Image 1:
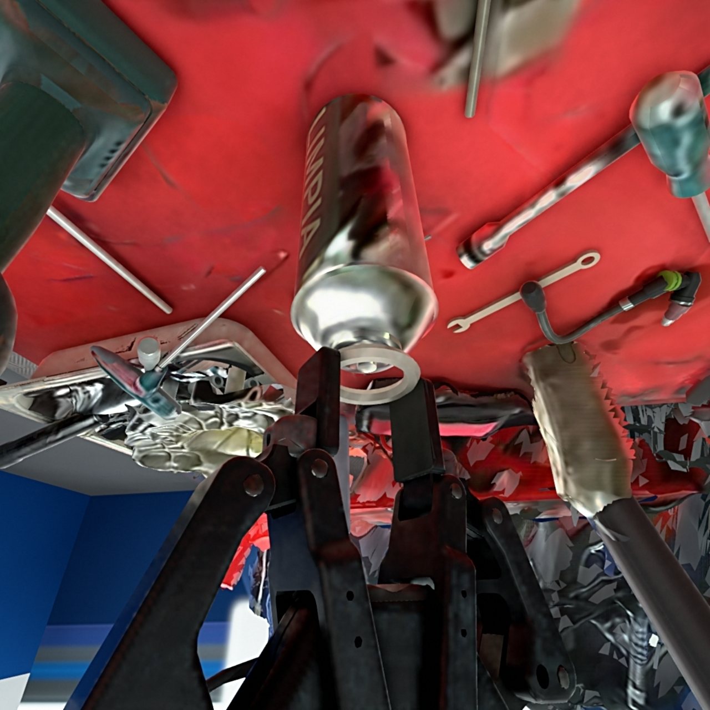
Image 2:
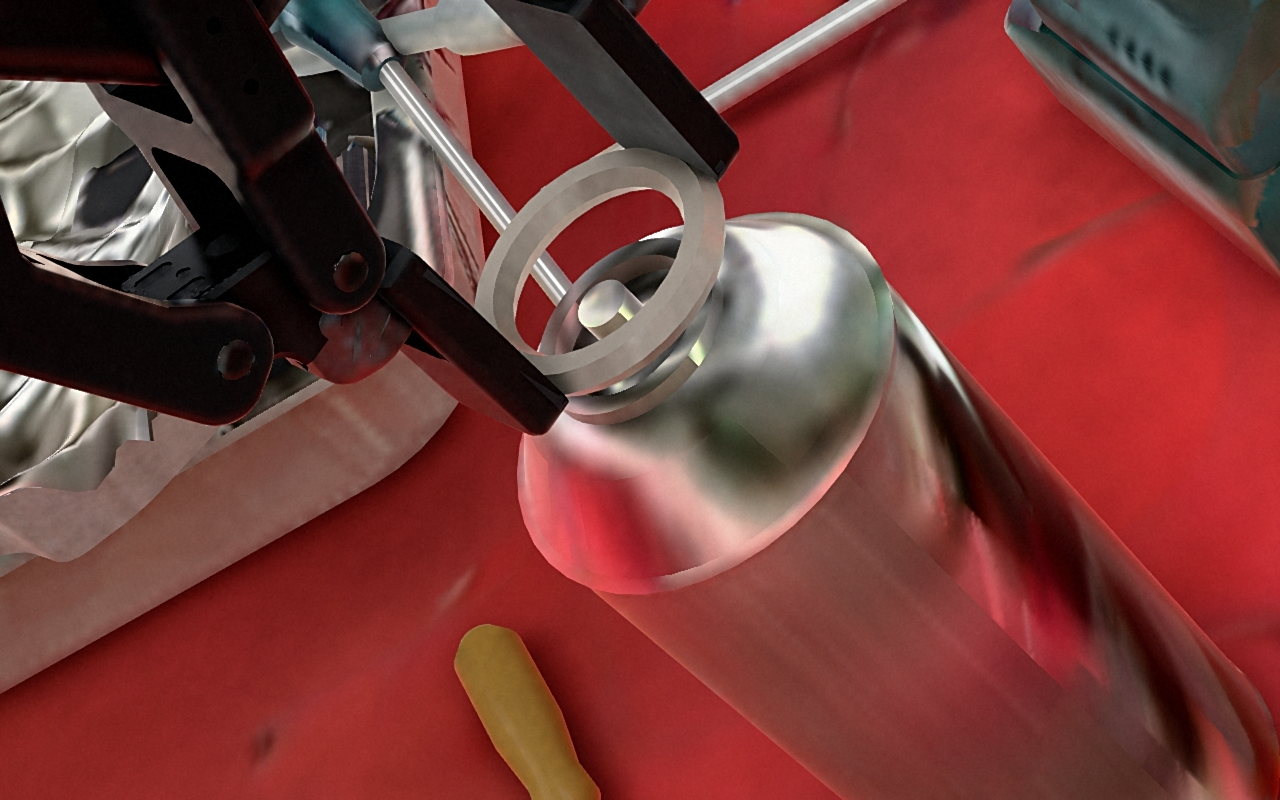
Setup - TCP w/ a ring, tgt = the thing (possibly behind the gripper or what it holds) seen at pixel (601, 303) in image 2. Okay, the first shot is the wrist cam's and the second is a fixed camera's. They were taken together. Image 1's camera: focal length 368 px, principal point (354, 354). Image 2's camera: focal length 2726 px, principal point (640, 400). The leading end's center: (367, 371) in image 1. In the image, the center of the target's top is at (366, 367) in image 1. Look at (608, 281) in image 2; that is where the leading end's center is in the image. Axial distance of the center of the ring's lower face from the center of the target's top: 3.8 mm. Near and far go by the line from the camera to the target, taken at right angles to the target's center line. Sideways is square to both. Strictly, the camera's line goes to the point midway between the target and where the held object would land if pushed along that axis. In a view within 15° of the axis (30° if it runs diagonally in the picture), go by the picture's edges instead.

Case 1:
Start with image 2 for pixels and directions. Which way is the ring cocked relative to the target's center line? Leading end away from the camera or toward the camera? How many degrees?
0°

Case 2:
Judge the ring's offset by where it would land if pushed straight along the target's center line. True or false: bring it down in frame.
True

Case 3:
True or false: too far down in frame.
False

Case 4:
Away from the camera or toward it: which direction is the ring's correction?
Away from the camera.

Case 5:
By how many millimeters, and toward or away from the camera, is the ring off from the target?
3 mm toward the camera.

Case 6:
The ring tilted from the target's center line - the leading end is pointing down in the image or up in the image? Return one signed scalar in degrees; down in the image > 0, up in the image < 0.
1

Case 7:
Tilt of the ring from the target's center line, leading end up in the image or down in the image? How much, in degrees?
down, 1°

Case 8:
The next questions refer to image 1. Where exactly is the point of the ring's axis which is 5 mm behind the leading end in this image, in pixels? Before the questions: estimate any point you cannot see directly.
(367, 382)

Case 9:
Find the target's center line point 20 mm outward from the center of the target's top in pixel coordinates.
(368, 412)

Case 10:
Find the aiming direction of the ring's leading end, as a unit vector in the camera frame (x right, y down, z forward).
[-0.01, -0.84, 0.55]

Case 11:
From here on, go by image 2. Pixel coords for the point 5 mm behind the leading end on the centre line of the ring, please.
(589, 261)

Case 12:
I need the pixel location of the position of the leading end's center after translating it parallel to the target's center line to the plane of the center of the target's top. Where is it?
(623, 296)

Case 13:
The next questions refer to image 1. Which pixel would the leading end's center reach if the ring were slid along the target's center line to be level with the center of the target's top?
(367, 363)
